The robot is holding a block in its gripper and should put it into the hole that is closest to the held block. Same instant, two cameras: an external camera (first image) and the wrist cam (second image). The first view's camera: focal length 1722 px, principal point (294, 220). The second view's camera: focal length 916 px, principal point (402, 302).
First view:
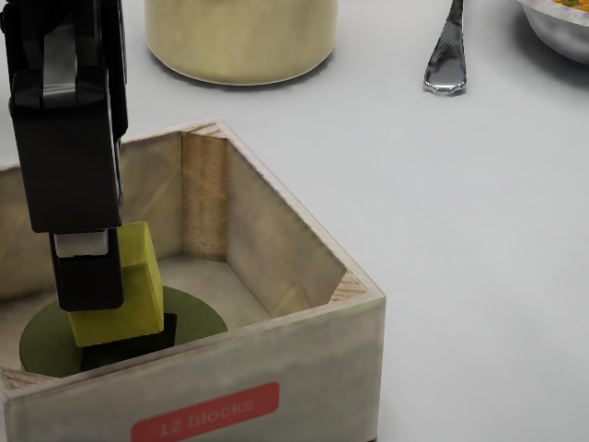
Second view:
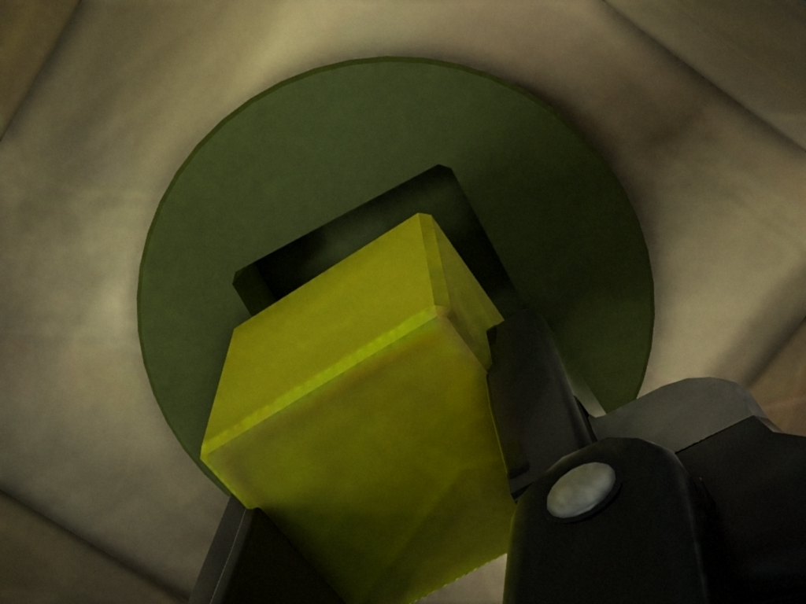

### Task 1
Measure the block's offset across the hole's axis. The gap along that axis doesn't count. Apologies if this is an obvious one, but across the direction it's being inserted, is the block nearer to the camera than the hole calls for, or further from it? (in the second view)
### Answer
further
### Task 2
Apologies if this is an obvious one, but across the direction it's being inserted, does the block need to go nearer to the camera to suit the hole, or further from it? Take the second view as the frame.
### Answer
nearer
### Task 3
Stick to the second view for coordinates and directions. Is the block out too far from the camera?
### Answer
Yes
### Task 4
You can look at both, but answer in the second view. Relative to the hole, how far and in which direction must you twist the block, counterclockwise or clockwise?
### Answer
Twist it 5° clockwise.
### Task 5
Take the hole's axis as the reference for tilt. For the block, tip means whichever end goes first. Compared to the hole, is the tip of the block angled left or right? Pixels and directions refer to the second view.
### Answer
Left.
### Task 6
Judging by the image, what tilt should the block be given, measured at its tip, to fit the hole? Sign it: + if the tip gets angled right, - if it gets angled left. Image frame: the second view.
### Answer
4°
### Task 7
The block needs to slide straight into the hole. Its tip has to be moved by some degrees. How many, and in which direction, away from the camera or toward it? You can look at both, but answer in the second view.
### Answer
11 degrees, away from the camera.
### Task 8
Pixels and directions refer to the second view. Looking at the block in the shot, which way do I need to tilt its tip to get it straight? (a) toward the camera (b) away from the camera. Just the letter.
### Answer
b
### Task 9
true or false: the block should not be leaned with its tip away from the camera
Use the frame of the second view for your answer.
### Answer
false
